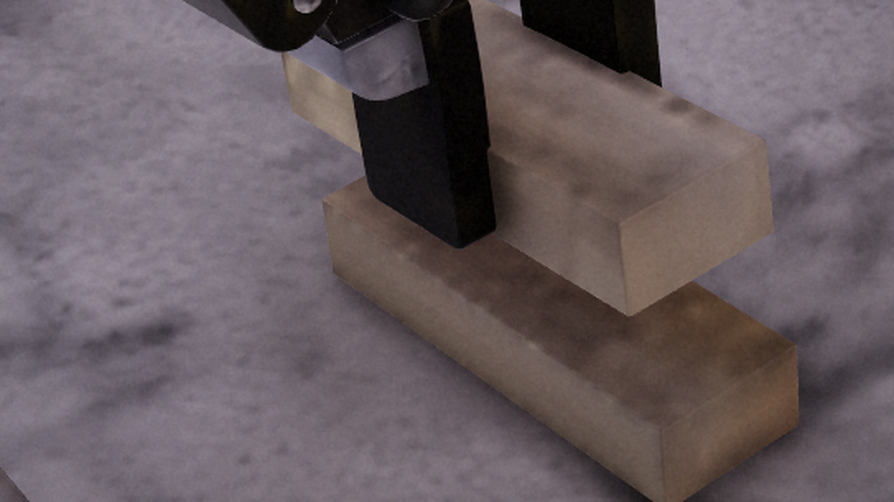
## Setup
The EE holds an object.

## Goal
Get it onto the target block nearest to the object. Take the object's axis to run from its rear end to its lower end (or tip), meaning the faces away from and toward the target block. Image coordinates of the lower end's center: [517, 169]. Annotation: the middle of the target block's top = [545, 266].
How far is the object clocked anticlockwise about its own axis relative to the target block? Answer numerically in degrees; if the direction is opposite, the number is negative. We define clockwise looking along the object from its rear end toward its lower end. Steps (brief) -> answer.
Across its lower end, its midline runs from [446, 208] to [586, 131]
Matched to the target block, that would run from [447, 208] to [586, 130]
So it's rolled about 1° clockwise
Answer: -1
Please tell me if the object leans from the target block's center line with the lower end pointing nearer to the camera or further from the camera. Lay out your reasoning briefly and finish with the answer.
Lower end at [517, 169]
10 mm back along its center line: [509, 108]
If it were straight, that would be at [511, 110]
The difference has a component of 1.8 px further from the camera
At about 4.11 px/mm, that's 1.8 / 4.11 = 0.4 mm
Its rear end leans asin(0.4 / 10) = 2° that way, so its lower end points nearer to the camera
Answer: Nearer
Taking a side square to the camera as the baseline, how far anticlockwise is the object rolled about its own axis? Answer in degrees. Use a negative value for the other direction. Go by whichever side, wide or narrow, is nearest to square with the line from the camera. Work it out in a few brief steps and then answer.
Across its lower end, its midline runs from [446, 208] to [586, 131]
Square to the camera, that would run from [427, 181] to [608, 156]
So it's rolled about 35° anticlockwise
Answer: +35
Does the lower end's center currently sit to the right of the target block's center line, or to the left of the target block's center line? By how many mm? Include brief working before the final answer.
Lower end at [517, 169], target block at [545, 266]
Gap along the axis ≈ 19.6 mm
Pushed straight on, it lands at [529, 279]
Its miss has a component of 17.6 px to the left
Scale that way ≈ 7.0 px/mm
Offset = 17.6 / 7.0 = 2.5 mm
Answer: 2.5 mm left
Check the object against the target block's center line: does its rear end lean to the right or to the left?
Left
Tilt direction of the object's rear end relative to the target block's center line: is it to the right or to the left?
Left
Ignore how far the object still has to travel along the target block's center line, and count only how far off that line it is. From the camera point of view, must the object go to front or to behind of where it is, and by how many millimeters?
To behind, 2.6 mm
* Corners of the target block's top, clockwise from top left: [317, 198], [448, 126], [801, 343], [660, 434]
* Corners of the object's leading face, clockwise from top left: [290, 112], [424, 44], [775, 233], [629, 319]
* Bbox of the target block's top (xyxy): [317, 126, 801, 434]
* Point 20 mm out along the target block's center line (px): [534, 154]
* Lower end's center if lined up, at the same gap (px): [534, 156]
